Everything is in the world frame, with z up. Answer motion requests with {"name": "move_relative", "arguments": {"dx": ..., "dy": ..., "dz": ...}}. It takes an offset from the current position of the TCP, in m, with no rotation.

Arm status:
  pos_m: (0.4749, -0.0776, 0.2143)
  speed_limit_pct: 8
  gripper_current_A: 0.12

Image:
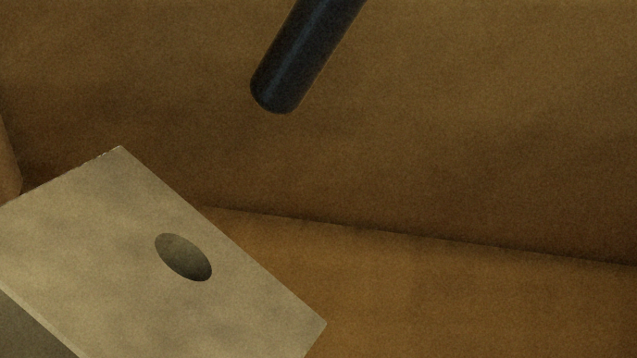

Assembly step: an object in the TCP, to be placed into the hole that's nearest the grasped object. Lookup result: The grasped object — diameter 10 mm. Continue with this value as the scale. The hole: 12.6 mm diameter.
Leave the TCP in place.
{"name": "move_relative", "arguments": {"dx": 0.0000, "dy": 0.0000, "dz": 0.0000}}
